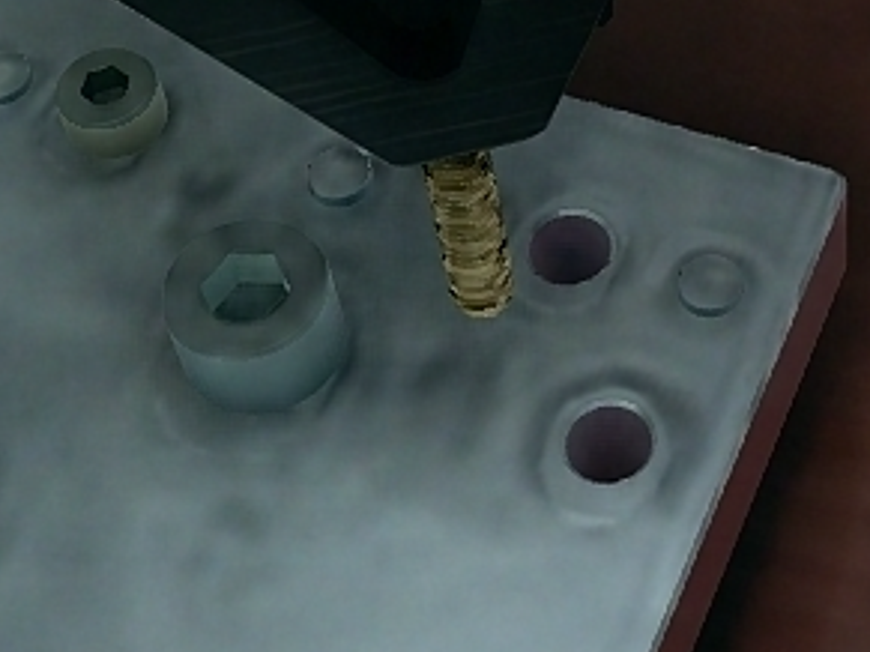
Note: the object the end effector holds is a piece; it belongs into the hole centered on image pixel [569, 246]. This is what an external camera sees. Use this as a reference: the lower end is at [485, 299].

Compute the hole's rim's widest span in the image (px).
83 px
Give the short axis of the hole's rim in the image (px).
68 px
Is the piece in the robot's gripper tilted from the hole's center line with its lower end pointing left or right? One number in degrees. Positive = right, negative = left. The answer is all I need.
0
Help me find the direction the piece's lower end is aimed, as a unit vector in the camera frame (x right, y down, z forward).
[-0.01, 0.63, 0.78]
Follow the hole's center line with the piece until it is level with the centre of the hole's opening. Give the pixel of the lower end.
[490, 324]
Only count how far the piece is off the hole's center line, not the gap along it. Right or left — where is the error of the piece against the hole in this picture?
Left
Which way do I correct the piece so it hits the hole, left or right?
right
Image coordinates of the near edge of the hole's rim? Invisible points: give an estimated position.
[576, 281]
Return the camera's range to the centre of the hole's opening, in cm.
21.1 cm
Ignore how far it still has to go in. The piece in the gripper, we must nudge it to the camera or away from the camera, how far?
Away from the camera, 5.6 mm.
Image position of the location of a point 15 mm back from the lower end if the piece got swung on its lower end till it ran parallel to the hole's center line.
[461, 190]
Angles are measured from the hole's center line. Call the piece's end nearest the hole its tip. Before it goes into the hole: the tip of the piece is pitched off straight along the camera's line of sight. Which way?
Toward the lens
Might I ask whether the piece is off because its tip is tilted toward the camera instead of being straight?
Yes
